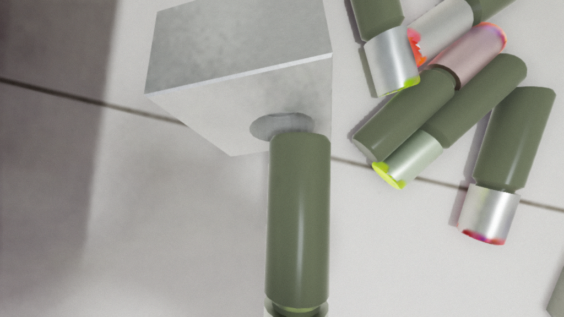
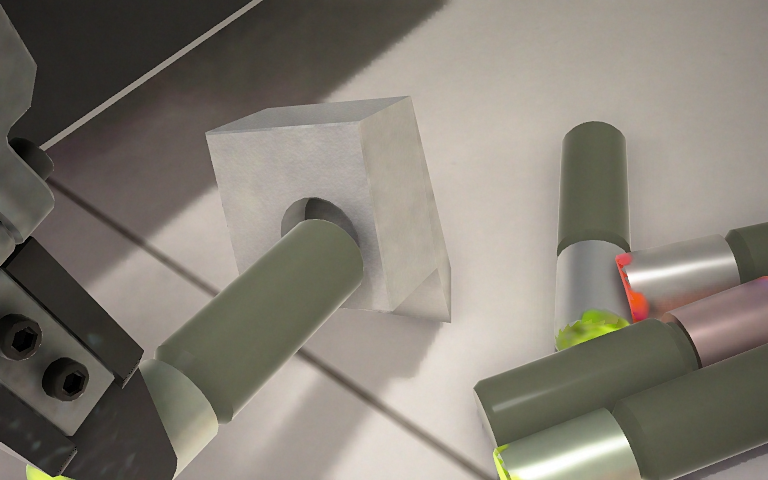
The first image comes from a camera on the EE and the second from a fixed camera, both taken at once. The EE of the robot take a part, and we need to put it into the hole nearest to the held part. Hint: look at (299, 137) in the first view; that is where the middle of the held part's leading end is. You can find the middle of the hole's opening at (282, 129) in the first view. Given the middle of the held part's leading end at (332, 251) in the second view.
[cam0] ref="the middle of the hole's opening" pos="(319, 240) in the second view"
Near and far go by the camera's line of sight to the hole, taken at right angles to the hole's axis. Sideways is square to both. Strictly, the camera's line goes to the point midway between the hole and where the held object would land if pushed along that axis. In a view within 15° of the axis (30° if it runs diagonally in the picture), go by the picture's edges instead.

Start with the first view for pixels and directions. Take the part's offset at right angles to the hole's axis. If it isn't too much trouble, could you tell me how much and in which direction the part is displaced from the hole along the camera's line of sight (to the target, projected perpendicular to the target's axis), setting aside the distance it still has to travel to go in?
0.6 mm away from the camera
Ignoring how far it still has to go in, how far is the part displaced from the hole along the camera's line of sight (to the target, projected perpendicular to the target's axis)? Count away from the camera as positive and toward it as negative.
+0.6 mm
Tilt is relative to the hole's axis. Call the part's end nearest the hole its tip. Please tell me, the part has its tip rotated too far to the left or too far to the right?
Too far to the right.
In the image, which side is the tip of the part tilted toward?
Right
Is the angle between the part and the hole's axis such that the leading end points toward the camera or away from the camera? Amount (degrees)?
toward, 13°
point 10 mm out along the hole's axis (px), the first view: (284, 157)
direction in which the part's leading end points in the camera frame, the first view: [0.03, -1.00, 0.09]
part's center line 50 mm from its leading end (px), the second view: (181, 396)
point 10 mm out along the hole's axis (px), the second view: (296, 256)
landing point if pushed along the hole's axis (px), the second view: (339, 246)
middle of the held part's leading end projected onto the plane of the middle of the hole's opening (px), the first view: (298, 128)
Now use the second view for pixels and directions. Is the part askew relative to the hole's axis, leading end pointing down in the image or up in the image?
up
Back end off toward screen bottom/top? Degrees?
Toward screen bottom, 6°
